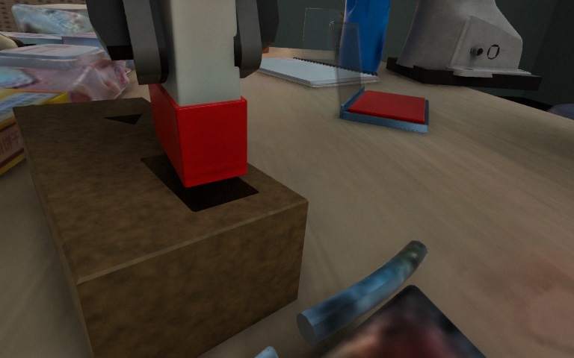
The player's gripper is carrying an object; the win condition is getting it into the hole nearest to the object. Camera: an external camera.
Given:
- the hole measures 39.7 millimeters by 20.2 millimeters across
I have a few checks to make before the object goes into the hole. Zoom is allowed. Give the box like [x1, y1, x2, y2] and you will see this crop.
[0, 0, 290, 290]
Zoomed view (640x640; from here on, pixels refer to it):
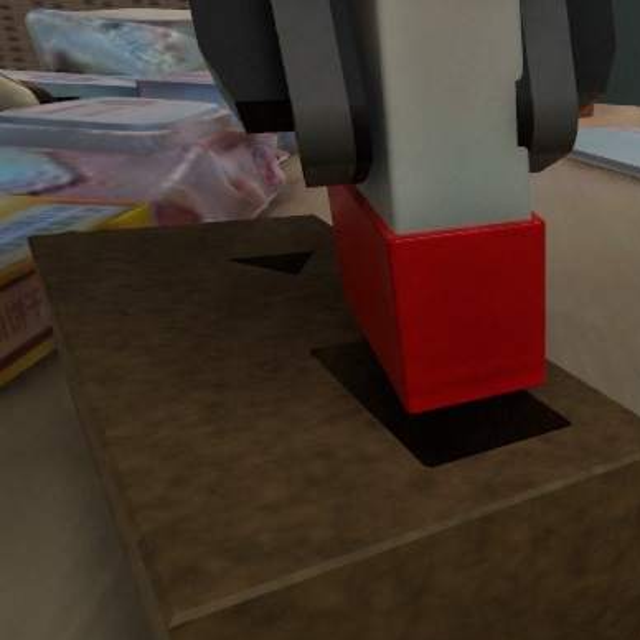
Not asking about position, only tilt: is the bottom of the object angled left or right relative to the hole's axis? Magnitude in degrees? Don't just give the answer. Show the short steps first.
Bottom at [436, 336]
30 mm back along its center line: [416, 117]
If it were straight, that would be at [427, 113]
The difference has a component of 10.6 px left
At about 8.41 px/mm, that's 10.6 / 8.41 = 1.3 mm
Its upper end leans asin(1.3 / 30) = 2° that way, so its bottom points right
So: Right, 2°
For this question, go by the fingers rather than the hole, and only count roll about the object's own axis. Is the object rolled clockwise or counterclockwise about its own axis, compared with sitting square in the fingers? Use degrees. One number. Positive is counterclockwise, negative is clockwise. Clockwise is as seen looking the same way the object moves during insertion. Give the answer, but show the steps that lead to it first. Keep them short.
Across its bottom, its midline runs from [371, 348] to [496, 325]
Square in the fingers, that would run from [370, 345] to [498, 327]
So it's rolled about 6° counterclockwise
So: +6
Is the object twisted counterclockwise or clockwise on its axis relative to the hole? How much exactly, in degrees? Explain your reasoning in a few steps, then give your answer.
Across its bottom, its midline runs from [371, 348] to [496, 325]
Matched to the hole, that would run from [375, 352] to [492, 321]
So it's rolled about 10° clockwise
So: Clockwise, 10°
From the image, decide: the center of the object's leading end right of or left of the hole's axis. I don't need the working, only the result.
Right
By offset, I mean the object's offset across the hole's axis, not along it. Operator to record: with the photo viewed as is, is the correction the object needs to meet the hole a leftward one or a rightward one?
Leftward
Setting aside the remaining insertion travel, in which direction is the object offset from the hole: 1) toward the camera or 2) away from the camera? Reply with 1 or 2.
2
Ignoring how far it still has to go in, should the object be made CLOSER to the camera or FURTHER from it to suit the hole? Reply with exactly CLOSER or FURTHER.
CLOSER
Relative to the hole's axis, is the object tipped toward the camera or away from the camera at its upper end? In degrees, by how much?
Toward, 5°
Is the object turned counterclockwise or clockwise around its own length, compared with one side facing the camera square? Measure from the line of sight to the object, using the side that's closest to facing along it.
Counterclockwise
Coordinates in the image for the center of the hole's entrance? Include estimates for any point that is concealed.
[431, 384]
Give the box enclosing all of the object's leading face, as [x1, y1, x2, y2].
[343, 279, 548, 416]
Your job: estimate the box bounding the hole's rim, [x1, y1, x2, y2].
[307, 327, 574, 469]
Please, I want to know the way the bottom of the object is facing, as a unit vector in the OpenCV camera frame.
[-0.06, 0.85, 0.52]
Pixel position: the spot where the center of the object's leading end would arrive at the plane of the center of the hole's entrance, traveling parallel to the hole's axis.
[437, 365]
